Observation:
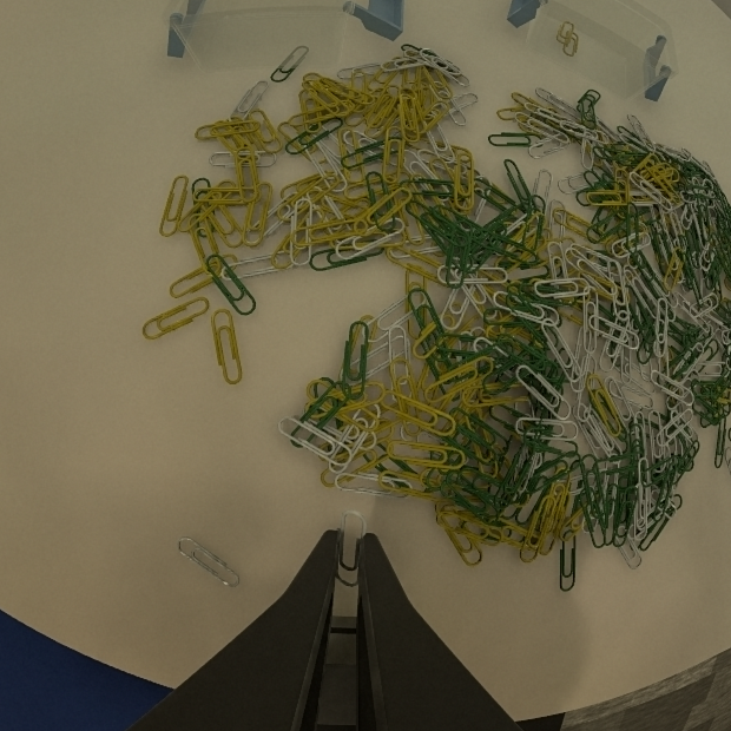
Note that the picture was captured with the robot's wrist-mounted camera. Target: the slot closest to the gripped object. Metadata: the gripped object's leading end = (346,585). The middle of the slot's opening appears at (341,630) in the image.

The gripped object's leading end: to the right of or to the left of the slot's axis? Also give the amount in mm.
Right, 0.7 mm
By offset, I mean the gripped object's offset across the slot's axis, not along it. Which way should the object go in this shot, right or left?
It should go left.
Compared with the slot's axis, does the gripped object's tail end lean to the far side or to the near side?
Near side
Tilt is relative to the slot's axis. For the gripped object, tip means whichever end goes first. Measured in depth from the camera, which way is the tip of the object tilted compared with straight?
Away from the camera
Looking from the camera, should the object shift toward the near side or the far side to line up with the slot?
Near side
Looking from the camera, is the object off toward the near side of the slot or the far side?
Far side
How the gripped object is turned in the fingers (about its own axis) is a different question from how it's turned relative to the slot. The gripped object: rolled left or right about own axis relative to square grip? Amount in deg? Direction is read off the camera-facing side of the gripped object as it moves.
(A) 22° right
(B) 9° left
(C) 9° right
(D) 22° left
D
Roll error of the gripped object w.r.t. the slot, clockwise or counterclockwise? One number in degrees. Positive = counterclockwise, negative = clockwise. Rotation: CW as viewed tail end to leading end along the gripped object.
-25
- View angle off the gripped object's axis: 39°
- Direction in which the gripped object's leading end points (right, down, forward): [-0.07, 0.85, 0.52]
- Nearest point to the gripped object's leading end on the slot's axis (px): (343,593)
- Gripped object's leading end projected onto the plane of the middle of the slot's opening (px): (343,622)
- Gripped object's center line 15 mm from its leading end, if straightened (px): (349,543)
